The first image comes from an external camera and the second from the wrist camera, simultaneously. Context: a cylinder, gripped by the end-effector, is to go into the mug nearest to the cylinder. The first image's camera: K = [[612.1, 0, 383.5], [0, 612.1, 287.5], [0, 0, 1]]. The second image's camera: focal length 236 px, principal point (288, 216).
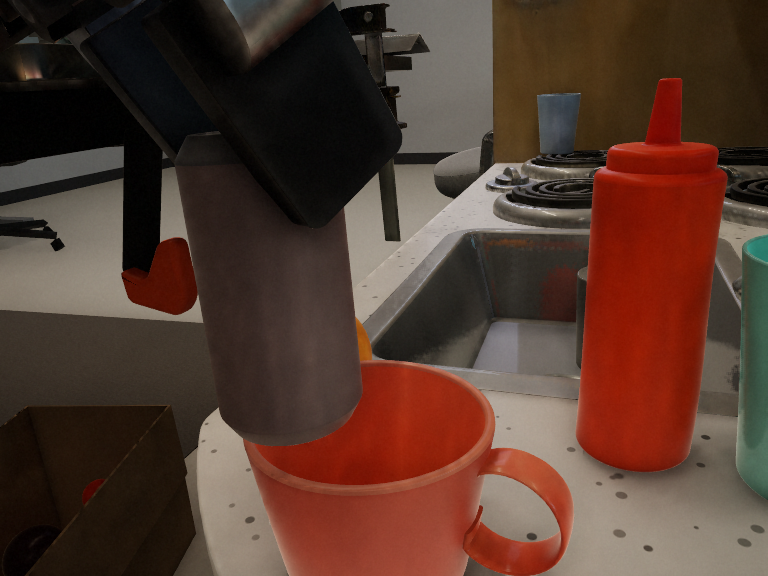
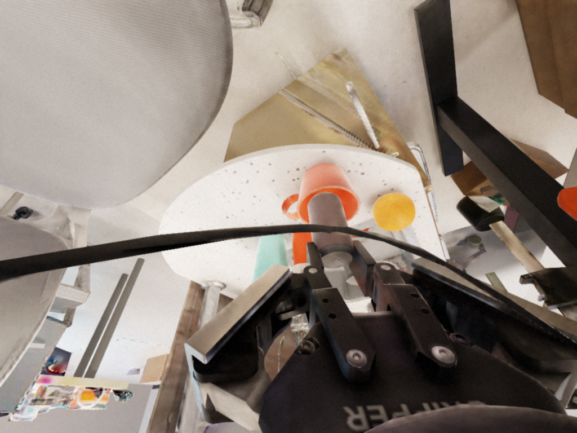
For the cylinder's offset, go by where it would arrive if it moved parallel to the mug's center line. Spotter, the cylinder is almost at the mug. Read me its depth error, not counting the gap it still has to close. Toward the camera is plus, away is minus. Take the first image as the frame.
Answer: +18.7 mm
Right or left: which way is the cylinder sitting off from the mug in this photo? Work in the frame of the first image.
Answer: left
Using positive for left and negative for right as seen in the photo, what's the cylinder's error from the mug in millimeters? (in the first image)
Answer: +15.7 mm
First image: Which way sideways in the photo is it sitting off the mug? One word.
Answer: left
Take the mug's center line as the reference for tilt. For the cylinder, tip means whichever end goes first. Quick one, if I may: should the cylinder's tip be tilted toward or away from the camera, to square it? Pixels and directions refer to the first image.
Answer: Away
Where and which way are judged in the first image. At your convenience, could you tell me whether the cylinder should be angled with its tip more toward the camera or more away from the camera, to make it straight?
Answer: Away
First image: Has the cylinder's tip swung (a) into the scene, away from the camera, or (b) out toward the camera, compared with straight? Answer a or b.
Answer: b
